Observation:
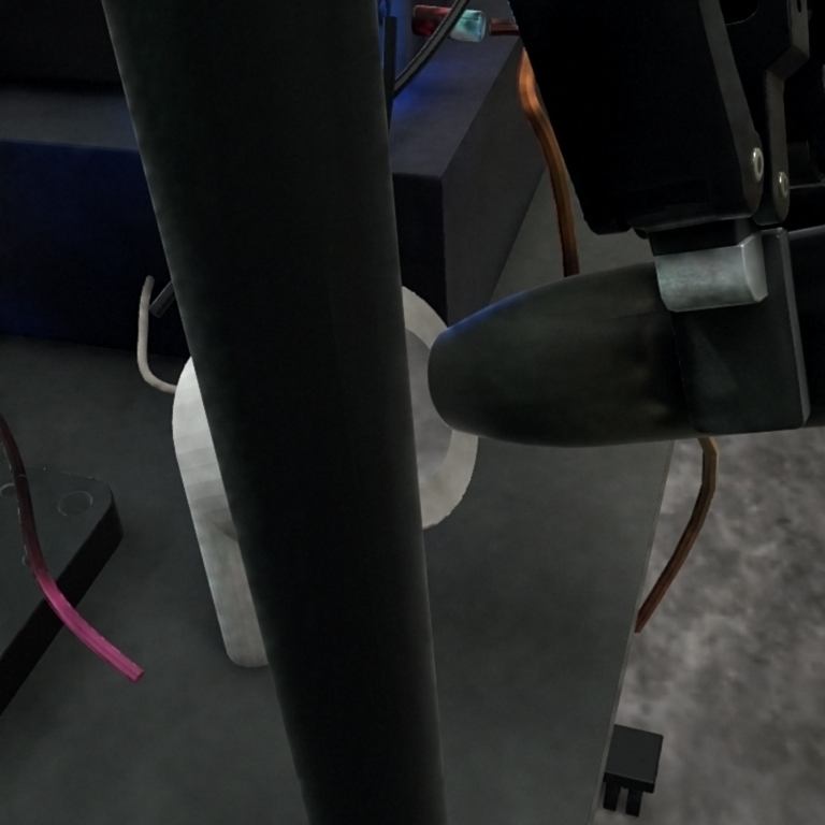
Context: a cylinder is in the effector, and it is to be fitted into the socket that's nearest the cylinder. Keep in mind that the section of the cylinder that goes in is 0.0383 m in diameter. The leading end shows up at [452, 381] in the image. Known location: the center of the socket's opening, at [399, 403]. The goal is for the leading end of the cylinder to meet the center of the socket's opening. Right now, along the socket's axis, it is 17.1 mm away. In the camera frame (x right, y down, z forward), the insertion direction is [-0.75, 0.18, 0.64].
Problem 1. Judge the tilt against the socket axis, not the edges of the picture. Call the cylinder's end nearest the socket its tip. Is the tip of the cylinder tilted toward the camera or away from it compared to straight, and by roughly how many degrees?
Toward the camera, 5°
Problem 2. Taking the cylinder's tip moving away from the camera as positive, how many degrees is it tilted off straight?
-5°
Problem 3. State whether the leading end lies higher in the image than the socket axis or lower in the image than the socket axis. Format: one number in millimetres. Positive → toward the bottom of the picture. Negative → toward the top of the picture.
-2
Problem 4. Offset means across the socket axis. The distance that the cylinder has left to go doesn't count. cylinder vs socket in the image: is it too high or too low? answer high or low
high
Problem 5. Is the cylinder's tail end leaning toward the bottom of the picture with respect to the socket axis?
yes
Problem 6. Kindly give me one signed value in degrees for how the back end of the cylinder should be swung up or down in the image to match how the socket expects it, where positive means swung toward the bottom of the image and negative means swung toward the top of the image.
-5°
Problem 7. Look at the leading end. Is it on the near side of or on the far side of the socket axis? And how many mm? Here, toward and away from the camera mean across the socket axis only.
1 mm to the far side
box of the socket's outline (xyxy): [341, 322, 452, 485]
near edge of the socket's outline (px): [344, 417]
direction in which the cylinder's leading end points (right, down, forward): [-0.81, 0.11, 0.57]
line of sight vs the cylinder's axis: 57°
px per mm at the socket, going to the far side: 2.6
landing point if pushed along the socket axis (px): [400, 394]
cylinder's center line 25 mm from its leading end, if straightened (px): [536, 359]
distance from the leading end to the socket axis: 2 mm
